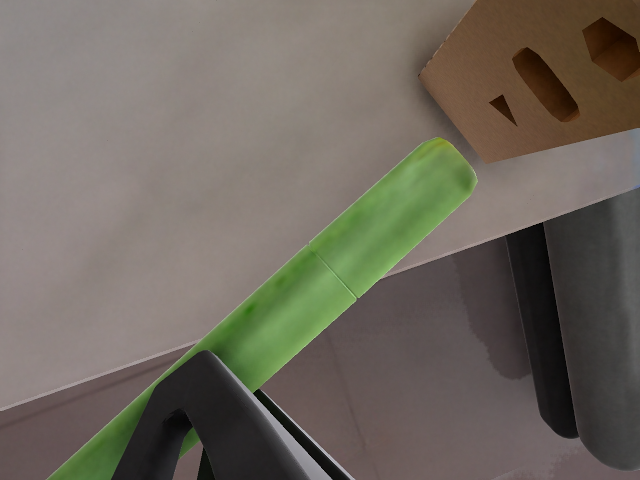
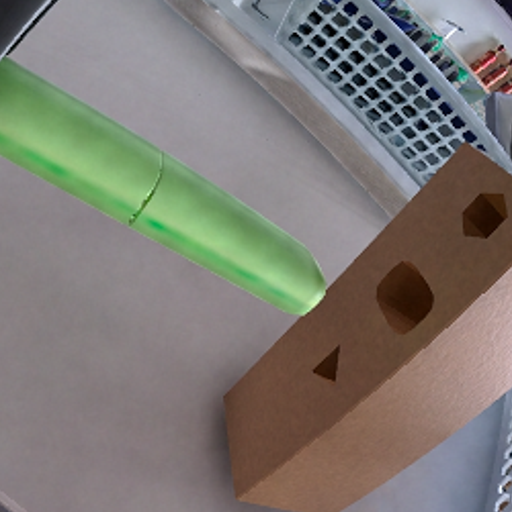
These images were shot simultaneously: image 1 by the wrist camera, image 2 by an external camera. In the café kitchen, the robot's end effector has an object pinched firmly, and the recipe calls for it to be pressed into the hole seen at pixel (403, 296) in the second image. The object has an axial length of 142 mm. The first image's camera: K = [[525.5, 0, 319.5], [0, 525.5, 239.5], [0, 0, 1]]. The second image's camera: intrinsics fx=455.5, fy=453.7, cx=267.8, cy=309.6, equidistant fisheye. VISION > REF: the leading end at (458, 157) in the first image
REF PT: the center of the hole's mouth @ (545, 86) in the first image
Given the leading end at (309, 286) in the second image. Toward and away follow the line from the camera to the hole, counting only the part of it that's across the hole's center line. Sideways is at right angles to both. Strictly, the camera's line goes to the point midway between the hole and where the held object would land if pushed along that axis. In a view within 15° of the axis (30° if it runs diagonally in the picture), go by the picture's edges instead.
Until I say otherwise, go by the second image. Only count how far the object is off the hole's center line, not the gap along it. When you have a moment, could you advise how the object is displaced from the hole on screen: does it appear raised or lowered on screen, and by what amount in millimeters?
Lowered, 8.5 mm
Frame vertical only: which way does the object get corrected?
Toward the top
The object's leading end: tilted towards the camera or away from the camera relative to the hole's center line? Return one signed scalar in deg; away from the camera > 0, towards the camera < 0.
4
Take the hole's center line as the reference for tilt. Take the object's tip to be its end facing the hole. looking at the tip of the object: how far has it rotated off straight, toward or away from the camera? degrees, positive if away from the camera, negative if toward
+4°
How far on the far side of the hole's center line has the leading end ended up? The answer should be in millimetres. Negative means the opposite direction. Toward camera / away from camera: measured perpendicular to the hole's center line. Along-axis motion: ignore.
2.1
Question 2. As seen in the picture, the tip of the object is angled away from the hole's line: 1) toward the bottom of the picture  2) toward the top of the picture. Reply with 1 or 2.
1
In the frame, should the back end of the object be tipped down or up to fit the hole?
down
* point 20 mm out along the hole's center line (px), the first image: (467, 148)
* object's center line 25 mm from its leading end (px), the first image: (374, 233)
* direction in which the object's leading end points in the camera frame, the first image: [0.74, -0.67, 0.01]
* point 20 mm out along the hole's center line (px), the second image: (338, 253)
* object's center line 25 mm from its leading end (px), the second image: (206, 222)
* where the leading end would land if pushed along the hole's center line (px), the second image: (377, 325)
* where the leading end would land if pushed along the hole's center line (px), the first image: (531, 98)
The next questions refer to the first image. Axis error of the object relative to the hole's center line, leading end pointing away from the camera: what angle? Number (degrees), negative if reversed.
3
